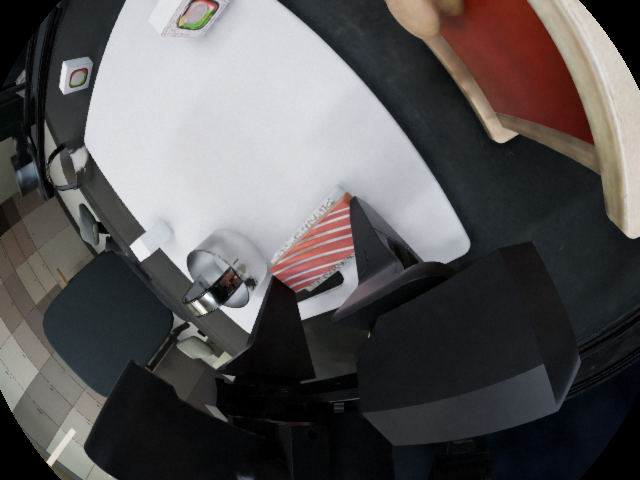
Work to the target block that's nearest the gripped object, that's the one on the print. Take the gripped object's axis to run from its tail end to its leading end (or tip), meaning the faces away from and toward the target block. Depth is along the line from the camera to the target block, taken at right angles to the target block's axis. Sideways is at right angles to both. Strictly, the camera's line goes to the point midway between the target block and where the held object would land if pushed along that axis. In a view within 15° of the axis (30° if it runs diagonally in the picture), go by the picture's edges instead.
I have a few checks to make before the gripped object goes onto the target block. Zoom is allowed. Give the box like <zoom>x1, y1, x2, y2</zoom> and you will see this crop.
<zoom>250, 130, 440, 320</zoom>
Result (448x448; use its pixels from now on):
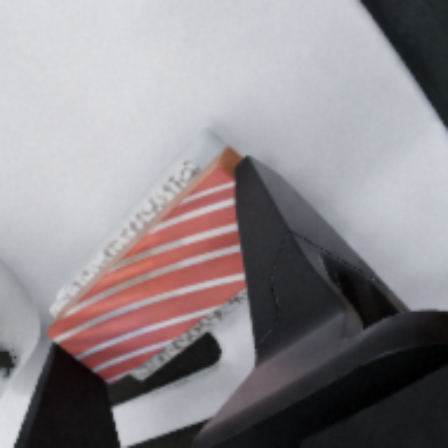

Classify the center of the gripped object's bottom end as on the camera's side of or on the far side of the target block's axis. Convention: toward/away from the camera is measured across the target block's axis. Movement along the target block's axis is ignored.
Camera's side

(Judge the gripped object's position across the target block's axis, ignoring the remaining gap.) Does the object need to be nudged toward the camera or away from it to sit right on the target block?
Away from it

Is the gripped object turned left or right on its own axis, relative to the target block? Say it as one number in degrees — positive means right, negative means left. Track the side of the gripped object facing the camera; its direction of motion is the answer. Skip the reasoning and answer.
1.5

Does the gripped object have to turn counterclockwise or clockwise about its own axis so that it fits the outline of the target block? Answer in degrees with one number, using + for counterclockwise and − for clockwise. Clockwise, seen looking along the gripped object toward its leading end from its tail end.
1.5
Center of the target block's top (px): (159, 288)
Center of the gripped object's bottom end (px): (167, 269)
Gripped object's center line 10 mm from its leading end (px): (157, 293)
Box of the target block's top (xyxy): [45, 154, 304, 384]
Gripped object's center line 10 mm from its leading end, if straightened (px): (156, 292)
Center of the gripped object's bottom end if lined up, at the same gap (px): (156, 293)
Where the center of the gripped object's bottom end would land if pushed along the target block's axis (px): (170, 263)
